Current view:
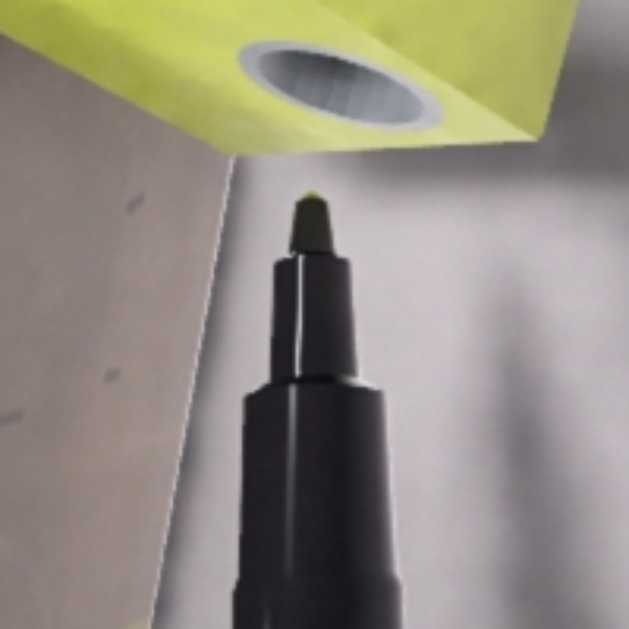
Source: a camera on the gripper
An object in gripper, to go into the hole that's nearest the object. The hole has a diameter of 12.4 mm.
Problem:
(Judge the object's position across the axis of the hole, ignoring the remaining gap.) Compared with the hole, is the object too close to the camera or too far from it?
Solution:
Too far
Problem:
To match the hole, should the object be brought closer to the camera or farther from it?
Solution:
Closer
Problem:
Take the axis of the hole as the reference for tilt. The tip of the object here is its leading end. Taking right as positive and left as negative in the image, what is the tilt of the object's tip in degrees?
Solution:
-17°
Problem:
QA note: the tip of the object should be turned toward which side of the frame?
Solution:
Right
